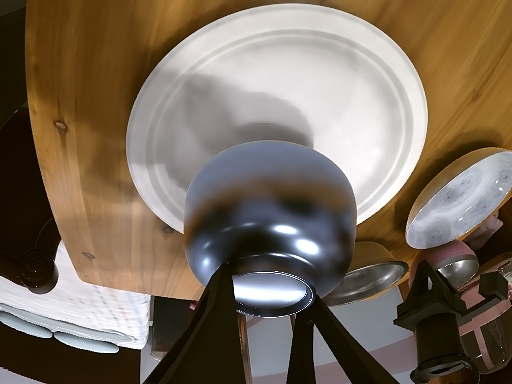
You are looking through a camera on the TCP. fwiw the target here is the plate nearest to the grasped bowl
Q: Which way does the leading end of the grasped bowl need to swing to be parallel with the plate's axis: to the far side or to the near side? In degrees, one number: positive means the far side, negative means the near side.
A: -12
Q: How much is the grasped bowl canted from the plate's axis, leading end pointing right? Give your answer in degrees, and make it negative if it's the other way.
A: 7
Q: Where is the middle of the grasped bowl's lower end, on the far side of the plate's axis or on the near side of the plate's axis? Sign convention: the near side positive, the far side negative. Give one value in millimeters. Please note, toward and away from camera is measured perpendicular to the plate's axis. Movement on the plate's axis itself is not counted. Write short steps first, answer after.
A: Leading end at (270, 217), plate at (289, 173)
Gap along the axis ≈ 33.7 mm
Pushed straight in, it lands at (264, 181)
Its miss has a component of 2.4 px to the far side
Scale that way ≈ 0.94 px/mm
Offset = 2.4 / 0.94 = 2.6 mm
Final answer: -2.6
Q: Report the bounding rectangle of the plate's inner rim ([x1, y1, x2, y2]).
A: [146, 30, 413, 245]
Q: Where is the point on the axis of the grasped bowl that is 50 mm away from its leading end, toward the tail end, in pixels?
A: (267, 282)
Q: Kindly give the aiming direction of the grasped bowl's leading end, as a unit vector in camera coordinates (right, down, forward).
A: [0.07, -0.61, 0.79]
